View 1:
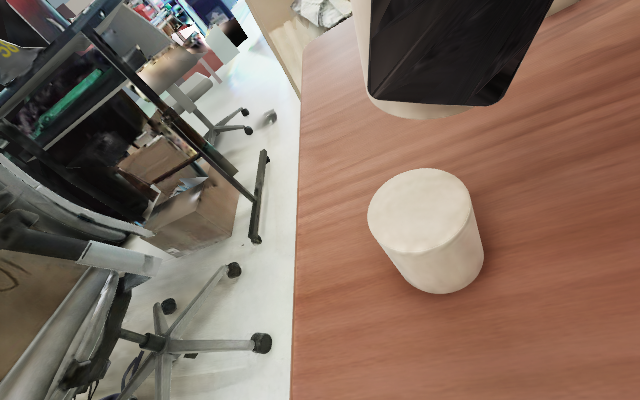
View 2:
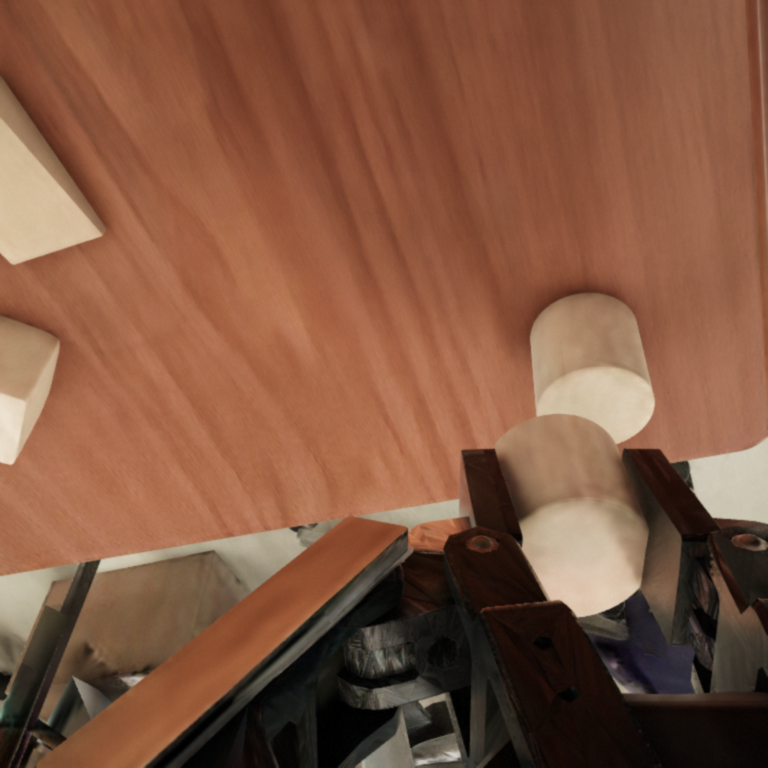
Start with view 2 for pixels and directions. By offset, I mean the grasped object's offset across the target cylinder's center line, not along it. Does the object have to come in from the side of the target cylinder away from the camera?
No
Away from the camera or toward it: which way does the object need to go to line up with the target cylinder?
away
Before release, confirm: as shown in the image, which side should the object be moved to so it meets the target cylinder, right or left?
Right
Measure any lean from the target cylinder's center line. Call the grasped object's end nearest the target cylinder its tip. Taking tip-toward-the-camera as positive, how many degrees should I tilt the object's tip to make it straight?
13 degrees
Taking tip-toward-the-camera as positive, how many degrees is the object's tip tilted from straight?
-13 degrees
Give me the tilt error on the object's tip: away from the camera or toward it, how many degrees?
Away from the camera, 13°
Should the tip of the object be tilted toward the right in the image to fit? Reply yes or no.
yes
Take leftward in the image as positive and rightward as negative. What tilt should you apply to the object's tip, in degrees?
-6°
